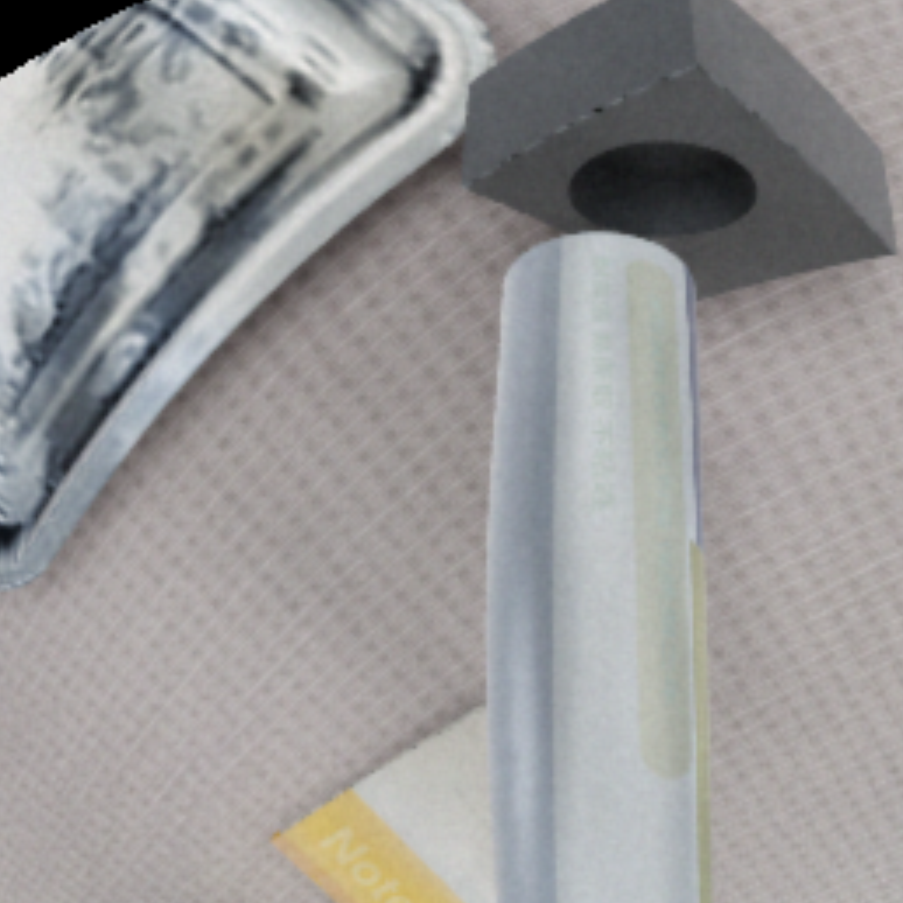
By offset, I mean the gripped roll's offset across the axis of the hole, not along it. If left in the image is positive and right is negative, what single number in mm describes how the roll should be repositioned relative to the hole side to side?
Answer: -14.0 mm
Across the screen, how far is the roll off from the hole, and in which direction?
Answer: 14.0 mm to the left
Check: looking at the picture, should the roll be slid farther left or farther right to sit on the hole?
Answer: Farther right
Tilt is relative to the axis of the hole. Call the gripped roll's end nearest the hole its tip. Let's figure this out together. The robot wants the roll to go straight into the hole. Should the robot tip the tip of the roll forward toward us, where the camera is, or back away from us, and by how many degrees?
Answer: Forward toward us, 12 degrees.
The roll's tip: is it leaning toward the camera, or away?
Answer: away
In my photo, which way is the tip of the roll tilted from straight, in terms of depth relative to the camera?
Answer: Away from the camera
